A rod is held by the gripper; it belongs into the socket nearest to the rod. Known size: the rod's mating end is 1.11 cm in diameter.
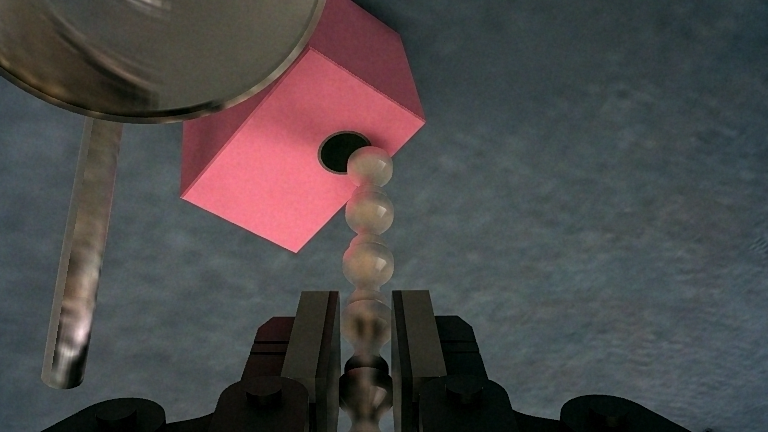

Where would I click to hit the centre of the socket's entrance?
(345, 153)

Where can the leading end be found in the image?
(370, 161)

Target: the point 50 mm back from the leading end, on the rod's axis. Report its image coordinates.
(366, 323)

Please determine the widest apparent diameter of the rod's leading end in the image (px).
45 px

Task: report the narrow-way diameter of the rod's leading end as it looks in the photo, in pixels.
34 px

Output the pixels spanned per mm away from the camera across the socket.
3.2

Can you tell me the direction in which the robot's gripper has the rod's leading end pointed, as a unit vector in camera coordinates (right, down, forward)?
[0.00, -0.69, 0.72]

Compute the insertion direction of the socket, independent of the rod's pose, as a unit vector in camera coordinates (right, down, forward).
[-0.14, -0.67, 0.73]

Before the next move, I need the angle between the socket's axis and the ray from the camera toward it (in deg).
38°

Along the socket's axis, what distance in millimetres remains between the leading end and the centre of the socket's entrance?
3.6 mm

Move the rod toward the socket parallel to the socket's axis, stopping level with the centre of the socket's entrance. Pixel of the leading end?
(368, 152)

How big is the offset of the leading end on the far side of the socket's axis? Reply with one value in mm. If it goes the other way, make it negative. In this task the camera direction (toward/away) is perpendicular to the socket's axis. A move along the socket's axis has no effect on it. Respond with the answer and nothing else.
1.2

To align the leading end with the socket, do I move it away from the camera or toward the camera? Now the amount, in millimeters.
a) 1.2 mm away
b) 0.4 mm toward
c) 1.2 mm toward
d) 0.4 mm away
c

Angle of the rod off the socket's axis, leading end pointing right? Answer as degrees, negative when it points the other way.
8

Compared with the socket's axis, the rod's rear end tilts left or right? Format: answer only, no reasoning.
Left
